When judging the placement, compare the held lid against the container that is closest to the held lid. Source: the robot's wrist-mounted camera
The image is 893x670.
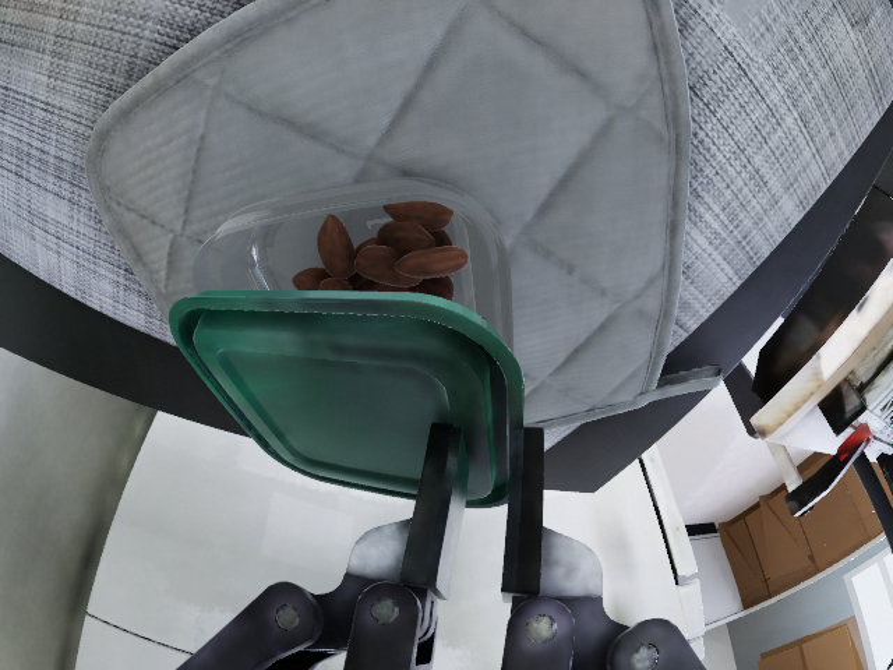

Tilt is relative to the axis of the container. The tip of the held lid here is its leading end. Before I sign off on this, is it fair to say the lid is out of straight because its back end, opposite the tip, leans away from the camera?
Yes
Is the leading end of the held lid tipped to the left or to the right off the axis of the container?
right
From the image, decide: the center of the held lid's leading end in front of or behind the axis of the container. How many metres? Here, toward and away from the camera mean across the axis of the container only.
0.008 m behind
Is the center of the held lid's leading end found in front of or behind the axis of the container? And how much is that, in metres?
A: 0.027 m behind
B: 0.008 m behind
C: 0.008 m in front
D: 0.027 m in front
B
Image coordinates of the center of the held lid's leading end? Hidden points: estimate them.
(353,411)
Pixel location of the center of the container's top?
(361,353)
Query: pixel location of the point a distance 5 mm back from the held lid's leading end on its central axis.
(347,426)
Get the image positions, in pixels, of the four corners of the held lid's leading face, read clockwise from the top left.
(166,289), (512,293), (512,494), (291,457)
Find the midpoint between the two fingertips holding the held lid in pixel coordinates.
(489,443)
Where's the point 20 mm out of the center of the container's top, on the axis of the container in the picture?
(352,409)
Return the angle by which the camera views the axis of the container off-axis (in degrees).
45
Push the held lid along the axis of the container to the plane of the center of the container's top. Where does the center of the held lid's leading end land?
(359,373)
